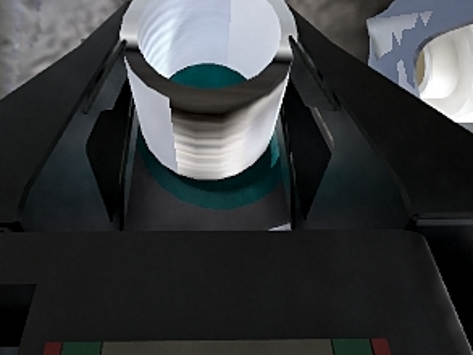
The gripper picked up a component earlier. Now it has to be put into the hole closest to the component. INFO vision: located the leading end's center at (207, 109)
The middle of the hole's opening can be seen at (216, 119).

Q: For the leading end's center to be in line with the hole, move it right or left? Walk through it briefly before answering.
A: Leading end at (207, 109), hole at (216, 119)
Gap along the axis ≈ 6.6 mm
Pushed straight in, it lands at (206, 118)
Its miss has a component of 10.5 px left
Scale that way ≈ 2.95 px/mm
Offset = 10.5 / 2.95 = 3.6 mm
Answer: right
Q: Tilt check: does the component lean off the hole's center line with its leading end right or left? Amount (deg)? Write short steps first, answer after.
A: Leading end at (207, 109)
30 mm back along its center line: (208, 53)
If it were straight, that would be at (214, 55)
The difference has a component of 6.2 px left
At about 3.67 px/mm, that's 6.2 / 3.67 = 1.7 mm
Its back end leans asin(1.7 / 30) = 3° that way, so its leading end points right
Answer: right, 3 degrees
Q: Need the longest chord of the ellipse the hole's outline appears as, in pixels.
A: 138 px
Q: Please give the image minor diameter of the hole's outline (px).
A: 129 px
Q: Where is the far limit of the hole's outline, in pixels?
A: (224, 62)
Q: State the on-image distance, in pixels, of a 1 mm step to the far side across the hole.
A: 2.8
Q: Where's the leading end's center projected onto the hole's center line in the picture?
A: (218, 109)
